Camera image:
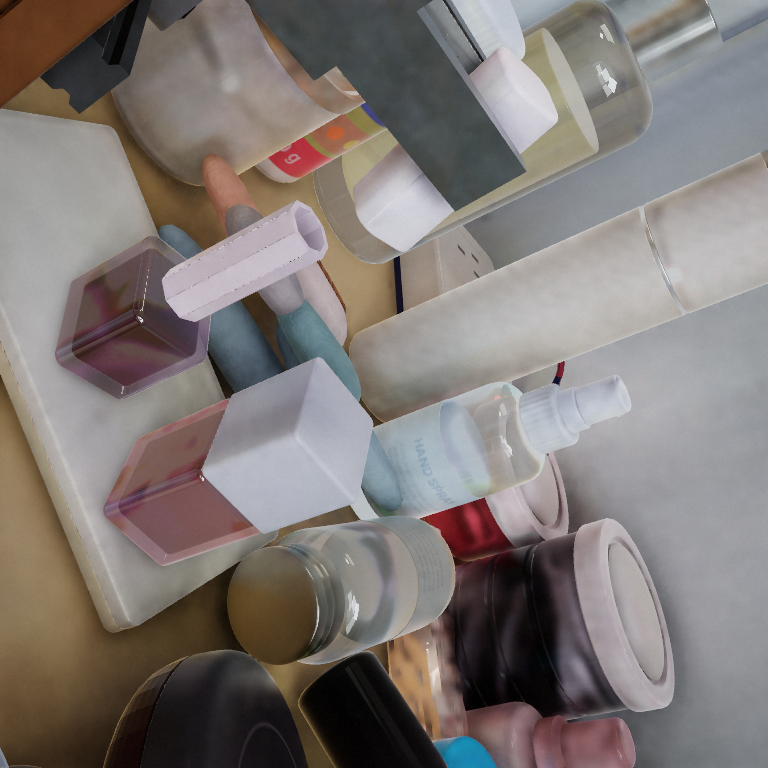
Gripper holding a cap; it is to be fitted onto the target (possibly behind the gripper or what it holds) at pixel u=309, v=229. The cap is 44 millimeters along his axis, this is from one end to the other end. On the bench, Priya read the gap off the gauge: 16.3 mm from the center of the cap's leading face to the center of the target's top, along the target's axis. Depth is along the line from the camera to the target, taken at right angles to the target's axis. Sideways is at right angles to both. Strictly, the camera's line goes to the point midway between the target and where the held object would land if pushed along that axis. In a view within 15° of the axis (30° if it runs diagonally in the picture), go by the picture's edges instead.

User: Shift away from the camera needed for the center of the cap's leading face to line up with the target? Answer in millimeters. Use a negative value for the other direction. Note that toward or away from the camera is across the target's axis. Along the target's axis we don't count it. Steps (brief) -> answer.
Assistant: Leading end at x=380, y=218, target at x=309, y=229
Gap along the axis ≈ 16.3 mm
Pushed straight on, it lands at x=321, y=248
Its miss has a component of 1.4 px farther from the camera
Scale that way ≈ 1.9 px/mm
Offset = 1.4 / 1.9 = 0.7 mm
So: -0.7

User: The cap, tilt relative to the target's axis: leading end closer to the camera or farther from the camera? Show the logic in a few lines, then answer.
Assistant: If it were straight, the cap would be seen about 69° from end-on
It's seen about 65° from end-on
Its tail end leans 69 - 65 = 4° closer to the camera, so its leading end points farther from the camera
So: Farther

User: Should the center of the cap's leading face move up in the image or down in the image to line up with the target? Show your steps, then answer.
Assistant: Leading end at x=380, y=218, target at x=309, y=229
Gap along the axis ≈ 16.3 mm
Pushed straight on, it lands at x=321, y=248
Its miss has a component of 22.8 px down in the image
Scale that way ≈ 4.43 px/mm
Offset = 22.8 / 4.43 = 5.1 mm
So: Up
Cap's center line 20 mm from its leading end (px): x=444, y=160
